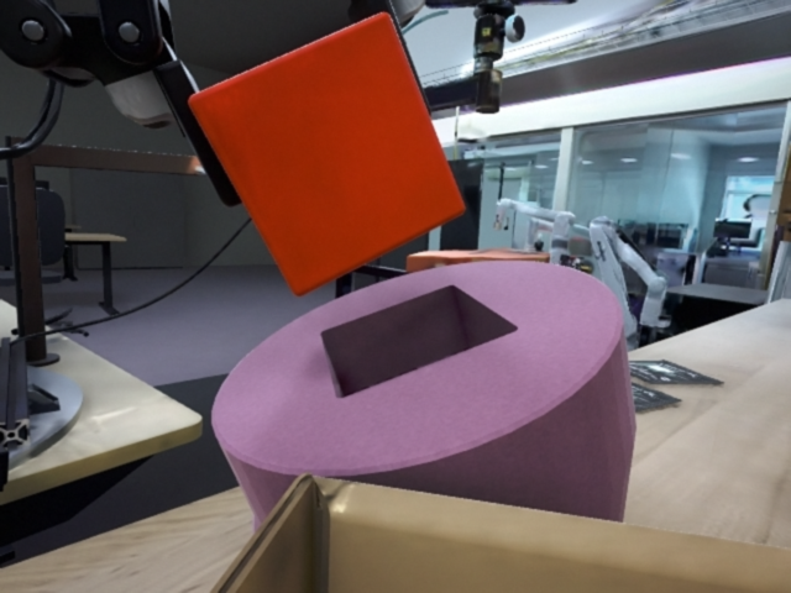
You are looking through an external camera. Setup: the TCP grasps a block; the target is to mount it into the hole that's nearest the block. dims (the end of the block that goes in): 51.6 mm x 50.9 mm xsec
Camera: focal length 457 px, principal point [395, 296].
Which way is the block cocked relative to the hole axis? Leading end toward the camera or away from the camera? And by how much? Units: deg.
Toward, 1°
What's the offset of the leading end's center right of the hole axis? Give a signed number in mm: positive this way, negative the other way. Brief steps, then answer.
Leading end at [368, 244], hole at [405, 330]
Gap along the axis ≈ 29.2 mm
Pushed straight in, it lands at [393, 326]
Its miss has a component of 10.6 px left
Scale that way ≈ 3.05 px/mm
Offset = 10.6 / 3.05 = 3.5 mm
So: -3.5
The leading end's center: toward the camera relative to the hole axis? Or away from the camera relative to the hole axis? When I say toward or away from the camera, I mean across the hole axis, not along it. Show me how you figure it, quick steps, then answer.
Leading end at [368, 244], hole at [405, 330]
Gap along the axis ≈ 29.2 mm
Pushed straight in, it lands at [393, 326]
Its miss has a component of 7.9 px away from the camera
Scale that way ≈ 1.18 px/mm
Offset = 7.9 / 1.18 = 6.7 mm
So: Away
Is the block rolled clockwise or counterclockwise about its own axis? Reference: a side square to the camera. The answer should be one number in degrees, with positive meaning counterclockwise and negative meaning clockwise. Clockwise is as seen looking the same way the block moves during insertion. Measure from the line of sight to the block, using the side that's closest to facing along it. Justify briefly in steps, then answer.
Across its leading end, its midline runs from [294, 281] to [439, 208]
Square to the camera, that would run from [294, 279] to [441, 209]
So it's rolled about 6° counterclockwise
So: 6
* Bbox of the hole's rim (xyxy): [319, 284, 521, 400]
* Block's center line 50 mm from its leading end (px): [291, 85]
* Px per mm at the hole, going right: 3.1
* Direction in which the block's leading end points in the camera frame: [0.41, 0.86, 0.30]
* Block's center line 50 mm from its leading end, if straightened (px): [315, 75]
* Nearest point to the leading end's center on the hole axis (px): [380, 245]
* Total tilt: 9°
